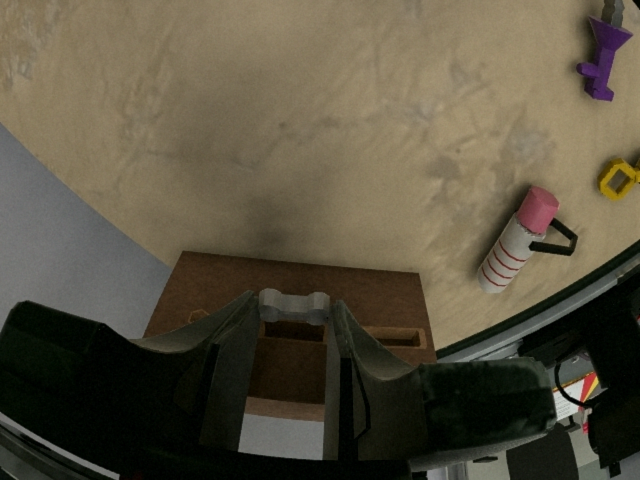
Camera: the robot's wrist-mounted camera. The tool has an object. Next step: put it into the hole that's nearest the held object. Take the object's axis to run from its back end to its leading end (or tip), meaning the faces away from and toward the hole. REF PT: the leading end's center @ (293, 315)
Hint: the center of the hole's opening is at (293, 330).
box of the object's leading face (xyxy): [263, 303, 323, 326]
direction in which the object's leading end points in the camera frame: [-0.08, 0.62, 0.78]
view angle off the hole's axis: 32°
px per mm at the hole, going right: 1.9
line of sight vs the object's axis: 24°
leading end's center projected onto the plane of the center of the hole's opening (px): (293, 331)
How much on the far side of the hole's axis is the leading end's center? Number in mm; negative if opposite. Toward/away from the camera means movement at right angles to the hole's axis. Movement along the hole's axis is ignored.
0
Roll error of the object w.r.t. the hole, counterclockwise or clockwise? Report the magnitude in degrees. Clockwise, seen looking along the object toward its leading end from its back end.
2° counterclockwise
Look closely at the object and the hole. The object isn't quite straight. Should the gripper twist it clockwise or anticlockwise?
clockwise
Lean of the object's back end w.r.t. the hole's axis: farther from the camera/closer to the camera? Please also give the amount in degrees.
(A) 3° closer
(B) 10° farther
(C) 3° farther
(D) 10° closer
D
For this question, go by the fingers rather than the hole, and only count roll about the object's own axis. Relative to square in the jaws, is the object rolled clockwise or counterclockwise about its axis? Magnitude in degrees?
1° counterclockwise
